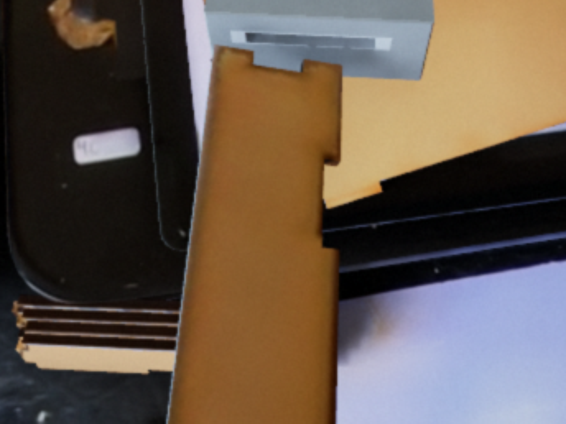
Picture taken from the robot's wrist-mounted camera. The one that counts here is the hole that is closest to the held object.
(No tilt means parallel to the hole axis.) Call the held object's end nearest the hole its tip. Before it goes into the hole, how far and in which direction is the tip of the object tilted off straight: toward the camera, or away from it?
5° toward the camera

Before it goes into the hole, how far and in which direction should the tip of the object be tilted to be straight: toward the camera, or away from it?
5° away from the camera

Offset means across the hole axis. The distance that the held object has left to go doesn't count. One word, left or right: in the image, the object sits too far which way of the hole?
left

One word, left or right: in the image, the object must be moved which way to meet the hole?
right

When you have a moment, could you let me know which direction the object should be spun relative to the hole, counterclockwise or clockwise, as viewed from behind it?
Counterclockwise

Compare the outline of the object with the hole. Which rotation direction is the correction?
Counterclockwise

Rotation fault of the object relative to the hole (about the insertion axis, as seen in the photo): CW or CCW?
CW
